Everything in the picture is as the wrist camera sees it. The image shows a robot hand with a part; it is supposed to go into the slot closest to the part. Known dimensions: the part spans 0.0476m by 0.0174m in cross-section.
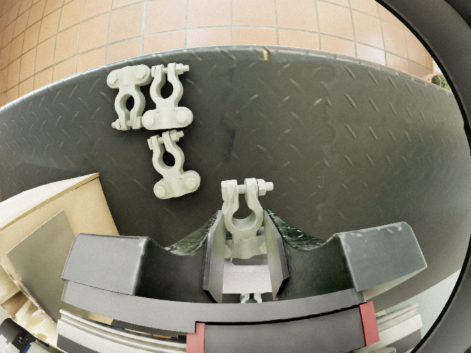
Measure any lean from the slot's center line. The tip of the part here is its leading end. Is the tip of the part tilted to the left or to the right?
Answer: The tip is tilted to the right.

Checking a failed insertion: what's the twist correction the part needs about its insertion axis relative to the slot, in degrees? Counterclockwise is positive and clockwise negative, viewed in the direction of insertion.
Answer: -6.0°

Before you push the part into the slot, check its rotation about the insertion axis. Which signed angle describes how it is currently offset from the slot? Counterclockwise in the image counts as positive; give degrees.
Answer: +6.0°

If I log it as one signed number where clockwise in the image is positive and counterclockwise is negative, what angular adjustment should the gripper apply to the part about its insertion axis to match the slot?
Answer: 6.0°

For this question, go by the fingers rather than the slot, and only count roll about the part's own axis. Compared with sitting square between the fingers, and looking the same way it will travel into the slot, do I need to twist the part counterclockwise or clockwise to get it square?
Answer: clockwise

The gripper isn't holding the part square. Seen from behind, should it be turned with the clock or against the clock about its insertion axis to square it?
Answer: It should be turned with the clock.

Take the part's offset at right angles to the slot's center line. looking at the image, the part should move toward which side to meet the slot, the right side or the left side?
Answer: the right side

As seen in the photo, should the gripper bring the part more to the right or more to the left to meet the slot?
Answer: It should bring it more to the right.

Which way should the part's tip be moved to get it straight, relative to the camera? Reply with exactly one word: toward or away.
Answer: away

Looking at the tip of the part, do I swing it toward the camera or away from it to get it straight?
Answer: Away
